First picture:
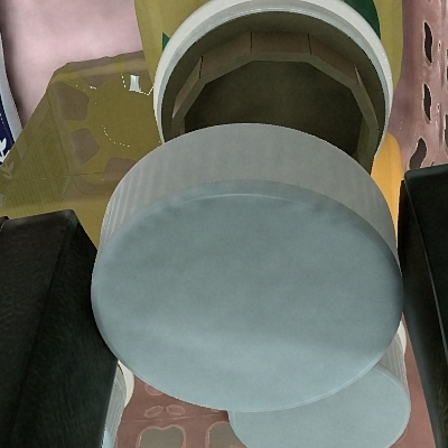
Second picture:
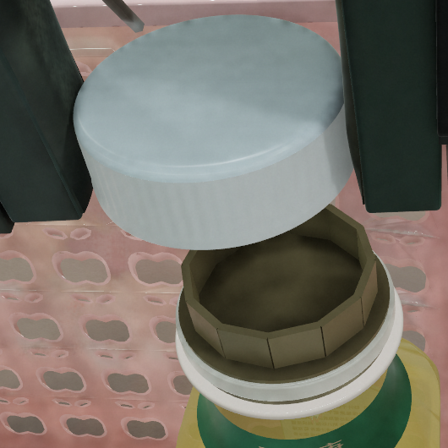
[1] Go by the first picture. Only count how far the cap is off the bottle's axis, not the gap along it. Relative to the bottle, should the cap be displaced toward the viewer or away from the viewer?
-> Toward the viewer
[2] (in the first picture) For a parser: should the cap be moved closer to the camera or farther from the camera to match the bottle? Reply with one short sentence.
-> It should be moved closer to the camera.
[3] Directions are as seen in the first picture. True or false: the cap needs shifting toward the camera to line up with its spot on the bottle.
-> True
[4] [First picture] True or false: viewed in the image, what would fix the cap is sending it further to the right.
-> True
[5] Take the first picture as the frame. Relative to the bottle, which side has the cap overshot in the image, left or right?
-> Left
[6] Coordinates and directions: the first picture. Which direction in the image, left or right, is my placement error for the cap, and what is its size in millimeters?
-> Left, 4 mm
